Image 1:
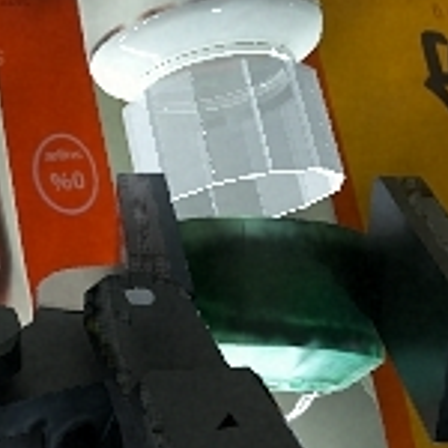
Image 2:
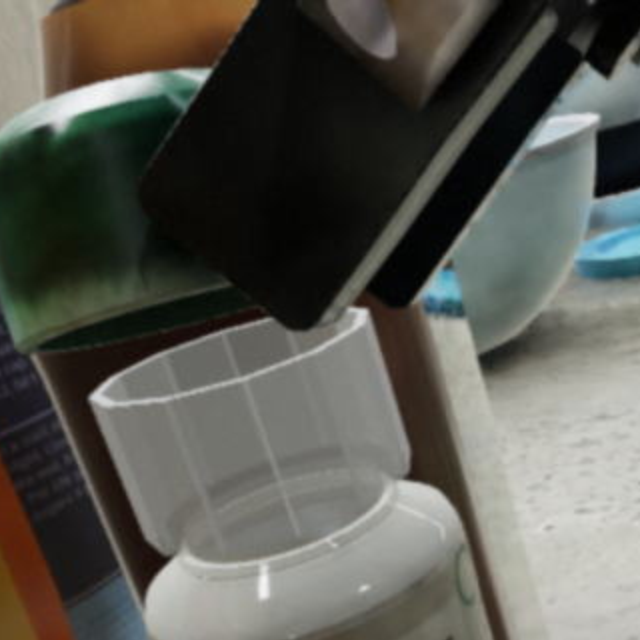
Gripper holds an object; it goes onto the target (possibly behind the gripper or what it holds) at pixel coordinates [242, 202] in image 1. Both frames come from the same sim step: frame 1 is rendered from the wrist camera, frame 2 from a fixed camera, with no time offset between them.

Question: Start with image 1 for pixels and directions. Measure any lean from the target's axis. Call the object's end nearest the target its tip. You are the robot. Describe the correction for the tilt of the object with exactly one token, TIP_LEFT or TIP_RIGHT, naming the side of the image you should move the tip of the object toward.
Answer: TIP_LEFT
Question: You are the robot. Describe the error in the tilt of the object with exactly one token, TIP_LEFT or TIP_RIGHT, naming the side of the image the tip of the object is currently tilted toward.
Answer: TIP_RIGHT
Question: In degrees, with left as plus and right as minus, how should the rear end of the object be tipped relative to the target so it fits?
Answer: -13°
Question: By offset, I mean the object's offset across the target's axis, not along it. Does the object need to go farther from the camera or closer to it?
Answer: Closer to the camera, by 3 mm.
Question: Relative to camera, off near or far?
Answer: Far
